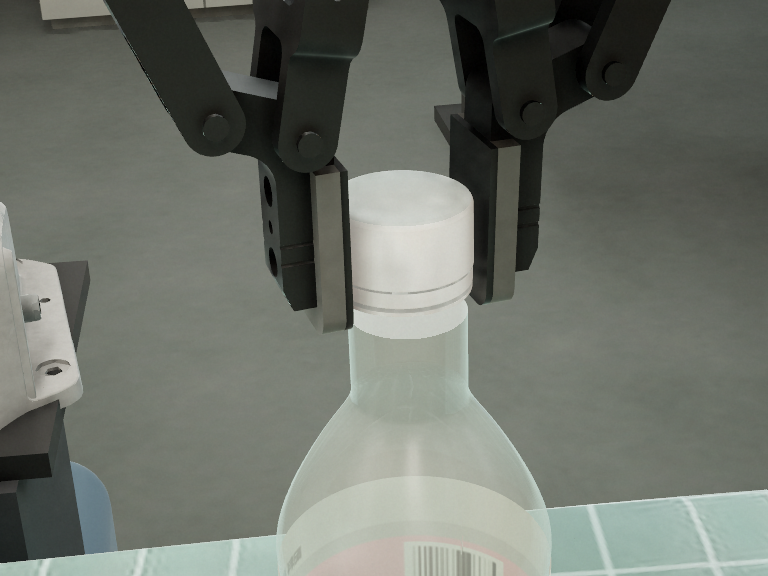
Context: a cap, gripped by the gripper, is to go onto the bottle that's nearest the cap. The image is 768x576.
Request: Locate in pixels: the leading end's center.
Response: (401,284)

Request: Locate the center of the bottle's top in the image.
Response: (407,309)

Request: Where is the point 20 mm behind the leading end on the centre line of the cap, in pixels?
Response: (400,199)

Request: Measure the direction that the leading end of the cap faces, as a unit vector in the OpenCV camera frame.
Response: [0.02, 0.89, 0.45]

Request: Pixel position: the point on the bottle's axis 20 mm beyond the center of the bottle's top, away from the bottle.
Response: (405,225)

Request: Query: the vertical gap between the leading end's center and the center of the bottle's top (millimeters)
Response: 4 mm

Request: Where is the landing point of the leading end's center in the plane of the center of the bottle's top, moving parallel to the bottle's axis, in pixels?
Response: (402,299)

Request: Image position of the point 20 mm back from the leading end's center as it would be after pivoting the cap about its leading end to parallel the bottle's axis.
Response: (399,200)

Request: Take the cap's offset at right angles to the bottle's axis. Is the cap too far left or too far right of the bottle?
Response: left

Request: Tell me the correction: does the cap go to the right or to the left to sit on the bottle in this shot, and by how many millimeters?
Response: To the right, 1 millimeter

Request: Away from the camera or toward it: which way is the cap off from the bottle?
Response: away
